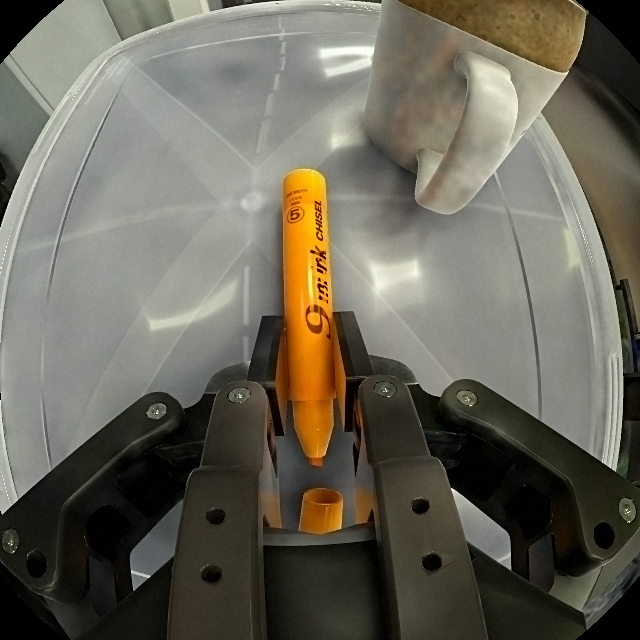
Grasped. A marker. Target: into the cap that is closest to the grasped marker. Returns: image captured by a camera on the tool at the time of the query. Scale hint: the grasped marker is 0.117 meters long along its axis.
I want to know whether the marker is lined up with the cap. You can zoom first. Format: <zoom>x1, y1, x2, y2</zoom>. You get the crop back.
<zoom>220, 380, 410, 570</zoom>
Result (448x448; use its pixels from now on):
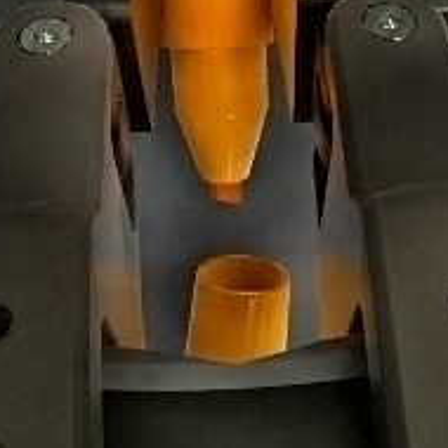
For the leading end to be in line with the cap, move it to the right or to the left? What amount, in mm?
Right, 3 mm
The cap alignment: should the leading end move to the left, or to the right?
Right
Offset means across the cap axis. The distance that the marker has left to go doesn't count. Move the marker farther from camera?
Yes
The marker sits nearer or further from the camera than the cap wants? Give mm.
Nearer, 8 mm.
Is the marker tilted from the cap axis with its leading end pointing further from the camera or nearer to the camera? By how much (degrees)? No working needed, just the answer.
Nearer, 2 deg
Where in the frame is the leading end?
(229, 206)
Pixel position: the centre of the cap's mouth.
(243, 273)
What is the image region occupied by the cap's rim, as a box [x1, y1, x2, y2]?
[203, 257, 283, 291]
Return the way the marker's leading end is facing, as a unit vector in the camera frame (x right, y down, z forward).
[0.05, 0.98, -0.19]
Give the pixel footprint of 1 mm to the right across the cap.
5.9
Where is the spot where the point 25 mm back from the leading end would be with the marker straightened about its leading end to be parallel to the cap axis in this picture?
(242, 51)
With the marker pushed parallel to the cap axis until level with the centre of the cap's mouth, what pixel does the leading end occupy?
(222, 293)
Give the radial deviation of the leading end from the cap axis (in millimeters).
9 mm
